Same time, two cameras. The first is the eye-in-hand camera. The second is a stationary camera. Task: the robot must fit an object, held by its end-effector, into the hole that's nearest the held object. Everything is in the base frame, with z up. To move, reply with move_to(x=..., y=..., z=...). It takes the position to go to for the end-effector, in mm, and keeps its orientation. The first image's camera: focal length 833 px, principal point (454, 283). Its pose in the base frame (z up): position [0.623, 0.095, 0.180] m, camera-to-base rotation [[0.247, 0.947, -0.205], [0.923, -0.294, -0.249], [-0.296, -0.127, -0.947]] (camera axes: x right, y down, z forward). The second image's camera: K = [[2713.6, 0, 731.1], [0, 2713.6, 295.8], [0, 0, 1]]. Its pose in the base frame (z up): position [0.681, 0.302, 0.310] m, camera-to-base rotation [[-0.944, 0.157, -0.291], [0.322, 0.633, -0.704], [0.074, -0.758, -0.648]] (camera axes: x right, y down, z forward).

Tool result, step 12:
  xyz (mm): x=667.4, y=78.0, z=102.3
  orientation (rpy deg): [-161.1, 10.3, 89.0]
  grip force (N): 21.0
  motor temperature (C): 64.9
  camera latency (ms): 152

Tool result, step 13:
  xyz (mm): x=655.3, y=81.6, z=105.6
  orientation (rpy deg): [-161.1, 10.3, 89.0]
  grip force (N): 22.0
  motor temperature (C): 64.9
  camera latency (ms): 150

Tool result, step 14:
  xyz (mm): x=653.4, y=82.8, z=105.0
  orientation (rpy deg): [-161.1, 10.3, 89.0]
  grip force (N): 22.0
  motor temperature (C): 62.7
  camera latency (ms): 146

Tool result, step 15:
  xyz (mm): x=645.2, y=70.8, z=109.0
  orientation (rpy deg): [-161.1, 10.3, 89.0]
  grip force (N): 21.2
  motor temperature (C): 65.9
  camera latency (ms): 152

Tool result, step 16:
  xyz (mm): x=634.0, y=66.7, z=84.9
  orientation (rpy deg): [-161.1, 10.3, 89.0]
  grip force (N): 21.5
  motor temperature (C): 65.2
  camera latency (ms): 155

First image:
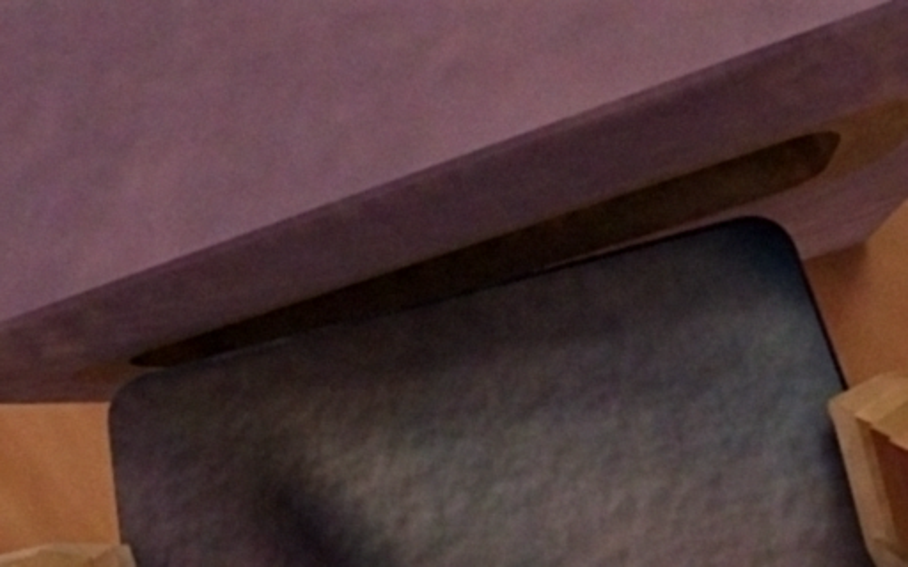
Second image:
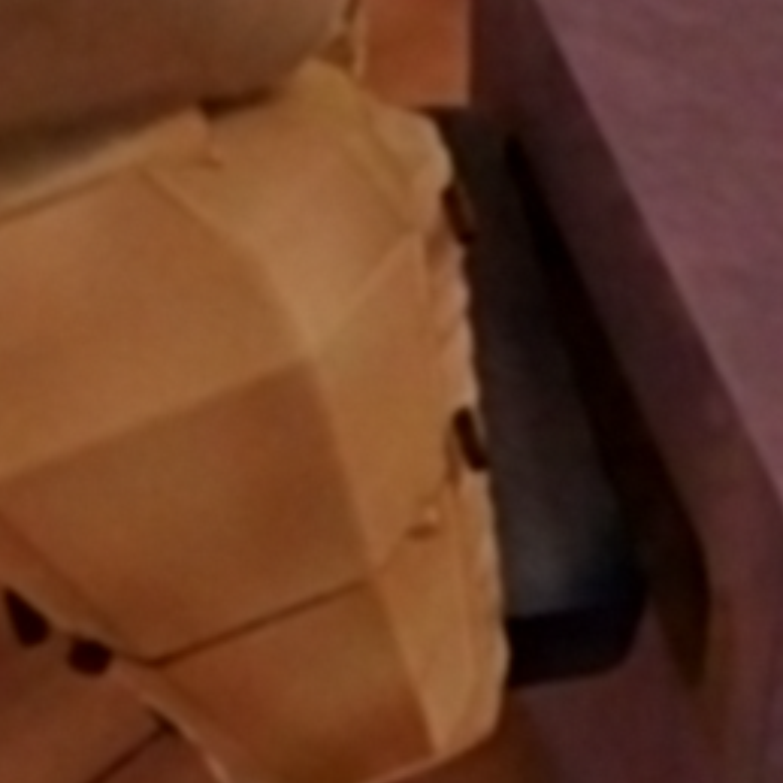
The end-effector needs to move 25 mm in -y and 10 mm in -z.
move_to(x=634.0, y=41.7, z=74.9)
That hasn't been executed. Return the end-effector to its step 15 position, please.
move_to(x=645.2, y=70.8, z=109.0)
